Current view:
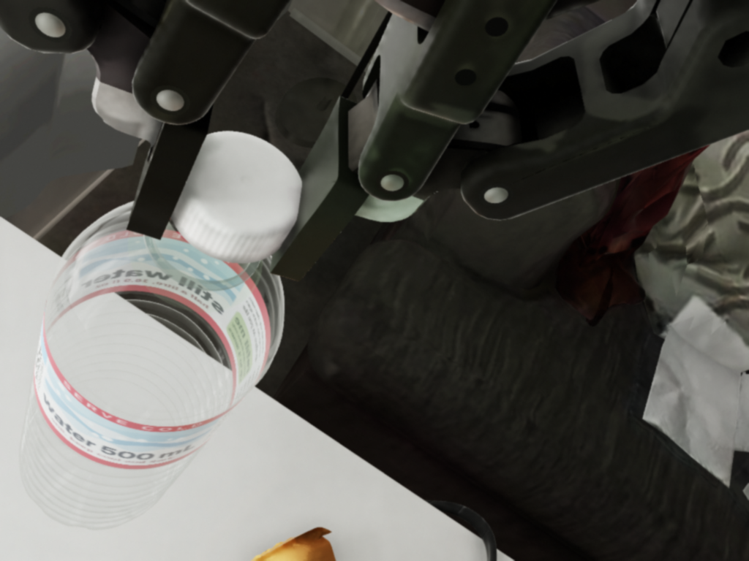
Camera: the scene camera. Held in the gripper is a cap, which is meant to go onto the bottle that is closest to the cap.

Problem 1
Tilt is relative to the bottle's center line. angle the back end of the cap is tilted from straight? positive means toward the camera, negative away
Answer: +2°
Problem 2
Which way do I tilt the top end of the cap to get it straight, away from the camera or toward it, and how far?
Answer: Away from the camera, 2 degrees
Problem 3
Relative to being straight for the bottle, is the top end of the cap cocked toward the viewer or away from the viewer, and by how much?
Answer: Toward the viewer, 2°
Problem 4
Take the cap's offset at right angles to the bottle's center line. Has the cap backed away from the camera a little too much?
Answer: No
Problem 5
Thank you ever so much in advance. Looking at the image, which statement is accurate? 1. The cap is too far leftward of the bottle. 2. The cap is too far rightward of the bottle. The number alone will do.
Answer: 2
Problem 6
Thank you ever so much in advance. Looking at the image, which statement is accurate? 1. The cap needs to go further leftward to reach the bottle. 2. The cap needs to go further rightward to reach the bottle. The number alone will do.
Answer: 1
